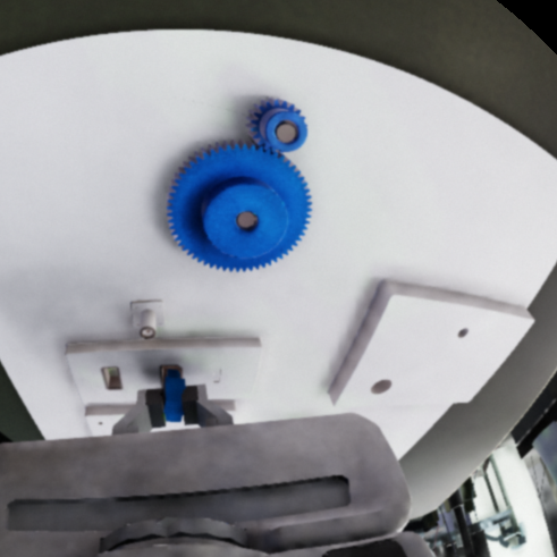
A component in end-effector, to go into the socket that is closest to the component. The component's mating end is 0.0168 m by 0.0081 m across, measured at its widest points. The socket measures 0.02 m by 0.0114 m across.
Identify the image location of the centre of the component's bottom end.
(171, 377)
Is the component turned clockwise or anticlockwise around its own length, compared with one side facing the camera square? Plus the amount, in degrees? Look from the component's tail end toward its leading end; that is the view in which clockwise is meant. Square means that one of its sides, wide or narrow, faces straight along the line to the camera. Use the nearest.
Clockwise, 12 deg
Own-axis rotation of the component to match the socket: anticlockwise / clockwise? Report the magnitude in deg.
Anticlockwise, 11 deg
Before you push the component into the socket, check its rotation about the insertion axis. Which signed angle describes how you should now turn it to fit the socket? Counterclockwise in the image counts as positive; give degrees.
+11°
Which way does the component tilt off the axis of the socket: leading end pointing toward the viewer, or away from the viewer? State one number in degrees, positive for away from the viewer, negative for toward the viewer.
0
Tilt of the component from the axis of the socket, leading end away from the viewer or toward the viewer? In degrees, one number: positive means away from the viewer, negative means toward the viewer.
0
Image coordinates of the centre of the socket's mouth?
(171, 376)
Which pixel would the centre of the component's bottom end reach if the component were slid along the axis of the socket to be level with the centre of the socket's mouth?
(171, 377)
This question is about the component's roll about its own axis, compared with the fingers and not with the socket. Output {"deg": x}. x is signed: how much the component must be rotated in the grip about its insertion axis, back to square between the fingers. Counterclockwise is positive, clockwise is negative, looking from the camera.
{"deg": 15}
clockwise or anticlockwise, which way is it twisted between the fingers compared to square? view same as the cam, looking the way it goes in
clockwise
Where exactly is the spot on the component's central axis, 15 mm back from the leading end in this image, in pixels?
(172, 397)
